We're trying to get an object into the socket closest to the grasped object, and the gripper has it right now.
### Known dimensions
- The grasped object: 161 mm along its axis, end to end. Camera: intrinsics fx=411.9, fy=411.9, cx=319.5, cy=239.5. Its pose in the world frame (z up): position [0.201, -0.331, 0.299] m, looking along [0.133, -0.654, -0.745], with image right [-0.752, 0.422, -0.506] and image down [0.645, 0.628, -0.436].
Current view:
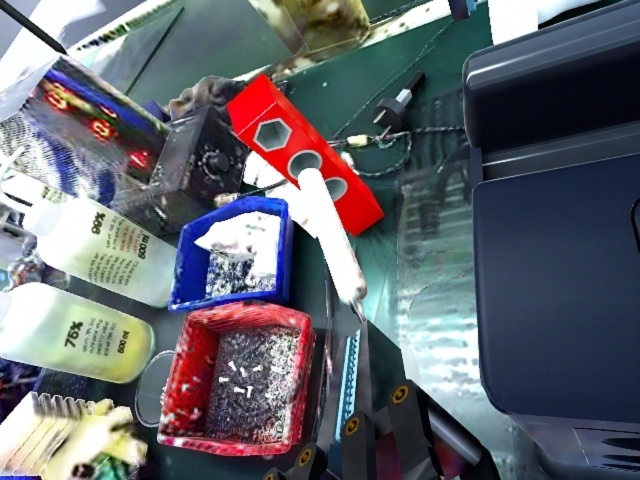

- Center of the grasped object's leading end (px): (308, 175)
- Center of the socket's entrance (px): (304, 165)
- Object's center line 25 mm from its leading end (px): (317, 198)
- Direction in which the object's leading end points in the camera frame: [-0.27, -0.72, 0.64]
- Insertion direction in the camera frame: [-0.30, -0.72, 0.62]
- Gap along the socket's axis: 14.2 mm
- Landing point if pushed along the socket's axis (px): (302, 163)
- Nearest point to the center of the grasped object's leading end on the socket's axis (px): (310, 177)
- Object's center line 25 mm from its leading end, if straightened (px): (318, 198)
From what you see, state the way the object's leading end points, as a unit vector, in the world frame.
[-0.18, -0.98, -0.03]
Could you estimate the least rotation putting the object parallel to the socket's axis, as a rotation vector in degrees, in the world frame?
[-1, 0, 1]
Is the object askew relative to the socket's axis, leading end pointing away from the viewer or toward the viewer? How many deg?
1° away
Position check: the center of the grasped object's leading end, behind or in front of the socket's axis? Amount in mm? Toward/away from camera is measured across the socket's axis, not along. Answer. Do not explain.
2.8 mm in front
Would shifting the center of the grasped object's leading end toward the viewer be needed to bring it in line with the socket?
No
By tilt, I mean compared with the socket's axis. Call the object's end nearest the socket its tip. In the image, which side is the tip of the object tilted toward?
Right
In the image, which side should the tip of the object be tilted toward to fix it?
Left
